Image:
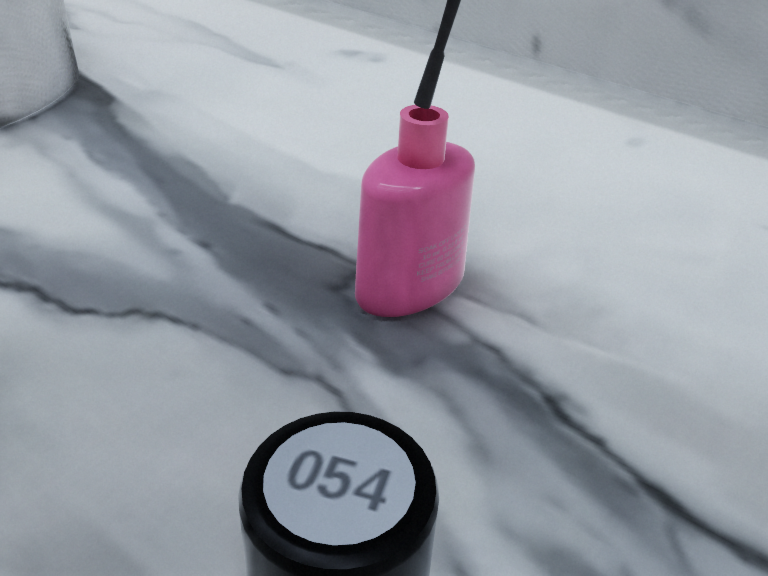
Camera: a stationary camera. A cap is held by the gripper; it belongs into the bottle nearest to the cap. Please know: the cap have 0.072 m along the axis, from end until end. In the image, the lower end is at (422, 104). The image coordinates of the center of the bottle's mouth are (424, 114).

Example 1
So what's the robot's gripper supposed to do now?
Tilt the cap's top 12 degrees to the left, pivoting on its lower end. Shift the cap 1.4 mm further from the camera. Then guide it straight in.
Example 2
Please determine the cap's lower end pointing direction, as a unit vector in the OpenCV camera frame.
[-0.25, 0.76, 0.60]
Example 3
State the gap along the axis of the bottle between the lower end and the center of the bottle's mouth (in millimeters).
3.0
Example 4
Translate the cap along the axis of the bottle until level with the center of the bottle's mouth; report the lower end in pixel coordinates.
(421, 116)
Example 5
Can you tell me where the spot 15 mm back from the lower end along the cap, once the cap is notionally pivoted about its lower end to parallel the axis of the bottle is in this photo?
(427, 37)
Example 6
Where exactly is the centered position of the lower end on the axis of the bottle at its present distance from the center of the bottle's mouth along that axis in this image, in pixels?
(425, 102)
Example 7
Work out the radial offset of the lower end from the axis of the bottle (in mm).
1.5
